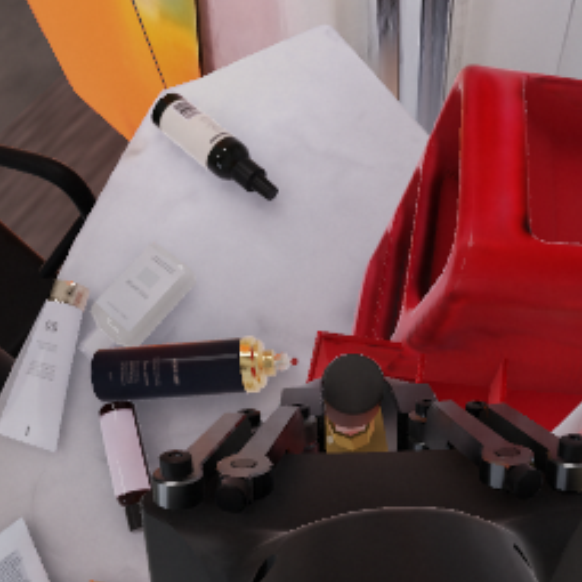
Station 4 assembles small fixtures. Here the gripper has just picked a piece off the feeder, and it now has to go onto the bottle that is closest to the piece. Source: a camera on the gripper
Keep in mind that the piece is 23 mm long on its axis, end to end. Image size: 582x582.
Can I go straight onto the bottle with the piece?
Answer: Not yet. Swing the piece's top 4° to the left and 3° away from the viewer, pivoting on its leading end. Move the piece 1 mm to the left and 5 mm toward the viewer. Then push it straight on.
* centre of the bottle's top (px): (349, 416)
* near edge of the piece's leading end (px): (355, 428)
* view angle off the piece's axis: 15°
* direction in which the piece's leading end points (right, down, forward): [0.02, 0.48, 0.88]

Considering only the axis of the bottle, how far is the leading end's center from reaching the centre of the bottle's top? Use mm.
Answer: Hard to tell at this size: probably 0 to 17 mm. A closer look would settle it.
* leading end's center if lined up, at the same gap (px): (349, 413)
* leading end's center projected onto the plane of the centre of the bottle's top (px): (351, 403)
